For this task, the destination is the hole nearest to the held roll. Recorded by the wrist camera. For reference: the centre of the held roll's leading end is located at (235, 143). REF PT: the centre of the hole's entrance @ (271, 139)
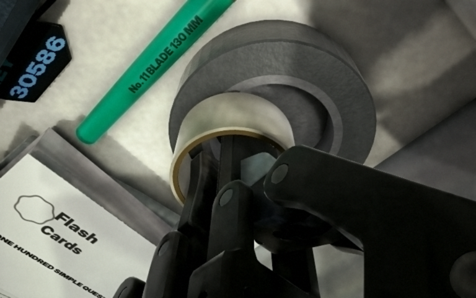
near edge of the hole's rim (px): (271, 83)
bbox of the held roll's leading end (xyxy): [178, 92, 293, 186]
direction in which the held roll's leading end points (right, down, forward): [0.01, -0.58, 0.81]
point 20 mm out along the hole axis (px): (274, 172)
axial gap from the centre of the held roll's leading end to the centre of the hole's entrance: 2.1 mm
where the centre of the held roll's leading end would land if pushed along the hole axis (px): (235, 140)
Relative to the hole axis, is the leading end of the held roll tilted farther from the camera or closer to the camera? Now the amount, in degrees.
1 degree farther
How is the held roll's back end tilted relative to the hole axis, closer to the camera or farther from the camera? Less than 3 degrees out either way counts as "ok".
ok
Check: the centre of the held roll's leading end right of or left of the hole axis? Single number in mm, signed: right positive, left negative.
-14.0
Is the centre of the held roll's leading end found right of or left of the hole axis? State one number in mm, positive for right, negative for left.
-14.0
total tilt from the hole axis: 1 degree
